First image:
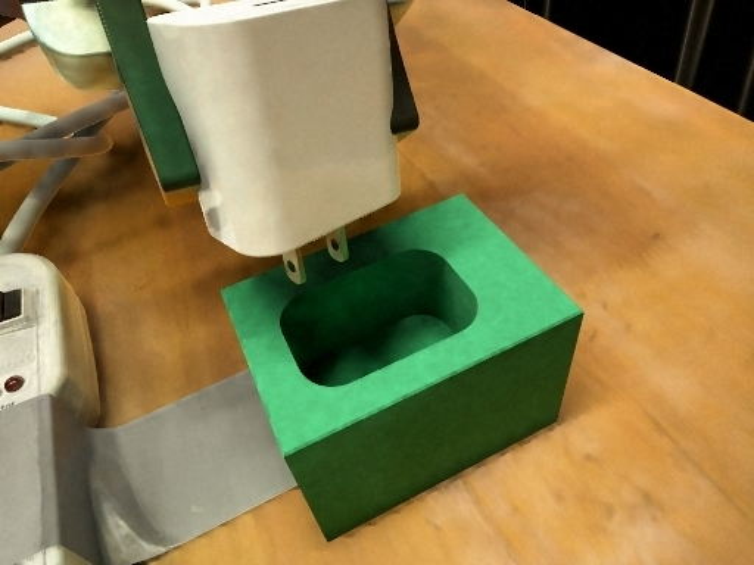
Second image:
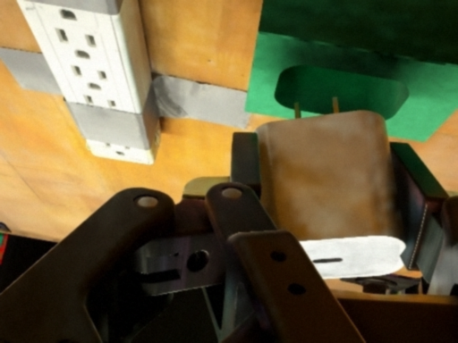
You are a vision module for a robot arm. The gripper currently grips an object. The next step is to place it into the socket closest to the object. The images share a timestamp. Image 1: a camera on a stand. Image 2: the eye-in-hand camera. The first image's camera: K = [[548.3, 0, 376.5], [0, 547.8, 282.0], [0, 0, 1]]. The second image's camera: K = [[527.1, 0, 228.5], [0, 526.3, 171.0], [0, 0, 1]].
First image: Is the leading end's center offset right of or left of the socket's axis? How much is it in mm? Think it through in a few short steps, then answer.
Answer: Leading end at (318,270), socket at (377,311)
Gap along the axis ≈ 10.6 mm
Pushed straight in, it lands at (326,299)
Its miss has a component of 47.3 px left
Scale that way ≈ 4.02 px/mm
Offset = 47.3 / 4.02 = 11.8 mm
So: Left, 11.8 mm
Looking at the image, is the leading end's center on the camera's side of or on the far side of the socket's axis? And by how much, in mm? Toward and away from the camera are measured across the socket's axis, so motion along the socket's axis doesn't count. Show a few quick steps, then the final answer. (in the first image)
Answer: The first image: leading end at (318,270), socket at (377,311)
The second image: leading end at (316,103), socket at (339,95)
Let g be the gap along the axis, d the offset away from the first image's camera, and s the offset to the right in the first image
s ≈ -11.8 mm
In the first image it looks 12.1 mm out along the axis: 0.65 g + 0.75 d + 0.05 s = 12.1
In the second image it looks 3.0 mm out along the axis: 0.86 g - 0.46 d + 0.22 s = 3.0
Solving: g = 10.6 mm, d = 7.7 mm
So: Far side, 7.7 mm
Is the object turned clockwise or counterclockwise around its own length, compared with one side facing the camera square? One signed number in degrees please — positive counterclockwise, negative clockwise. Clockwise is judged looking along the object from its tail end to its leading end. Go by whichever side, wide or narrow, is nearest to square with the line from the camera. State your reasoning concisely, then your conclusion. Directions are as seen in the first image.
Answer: Across its leading end, its midline runs from (294,282) to (341,258)
Square to the camera, that would run from (289,275) to (348,264)
So it's rolled about 32° counterclockwise
So: 32
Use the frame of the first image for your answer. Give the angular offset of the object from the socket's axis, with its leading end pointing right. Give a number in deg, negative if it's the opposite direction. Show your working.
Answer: Leading end at (318,270)
50 mm back along its center line: (278,47)
If it were straight, that would be at (265,68)
The difference has a component of 15.8 px right
At about 5.52 px/mm, that's 15.8 / 5.52 = 2.9 mm
Its tail end leans asin(2.9 / 50) = 3° that way, so its leading end points left
So: -3
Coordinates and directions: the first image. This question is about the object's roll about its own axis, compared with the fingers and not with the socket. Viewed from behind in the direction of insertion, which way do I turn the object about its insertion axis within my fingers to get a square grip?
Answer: Clockwise
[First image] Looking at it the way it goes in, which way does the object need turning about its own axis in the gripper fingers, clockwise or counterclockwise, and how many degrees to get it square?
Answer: 17° clockwise
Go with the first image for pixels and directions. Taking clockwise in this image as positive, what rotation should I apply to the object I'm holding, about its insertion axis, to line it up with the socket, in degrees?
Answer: +18°
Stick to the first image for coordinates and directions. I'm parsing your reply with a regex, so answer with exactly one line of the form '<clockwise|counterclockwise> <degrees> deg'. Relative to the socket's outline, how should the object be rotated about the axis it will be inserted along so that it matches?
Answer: clockwise 18 deg
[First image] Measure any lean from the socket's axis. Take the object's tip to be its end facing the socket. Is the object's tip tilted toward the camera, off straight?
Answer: Yes.
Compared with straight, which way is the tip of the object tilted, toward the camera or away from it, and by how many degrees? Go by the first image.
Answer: Toward the camera, 13°
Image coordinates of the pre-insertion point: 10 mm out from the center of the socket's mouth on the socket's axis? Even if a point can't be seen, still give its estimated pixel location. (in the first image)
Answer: (372,283)
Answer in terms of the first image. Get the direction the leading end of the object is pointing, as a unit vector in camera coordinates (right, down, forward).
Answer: [0.09, 0.83, 0.54]
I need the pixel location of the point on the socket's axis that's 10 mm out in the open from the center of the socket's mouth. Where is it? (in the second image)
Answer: (336,119)
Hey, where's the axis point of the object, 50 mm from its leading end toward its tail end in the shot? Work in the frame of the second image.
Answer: (325,235)
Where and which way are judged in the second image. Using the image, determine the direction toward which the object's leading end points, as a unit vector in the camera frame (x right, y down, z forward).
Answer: [0.03, -0.84, 0.55]
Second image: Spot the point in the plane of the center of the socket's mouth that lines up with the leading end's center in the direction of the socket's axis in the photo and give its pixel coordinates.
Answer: (319,76)
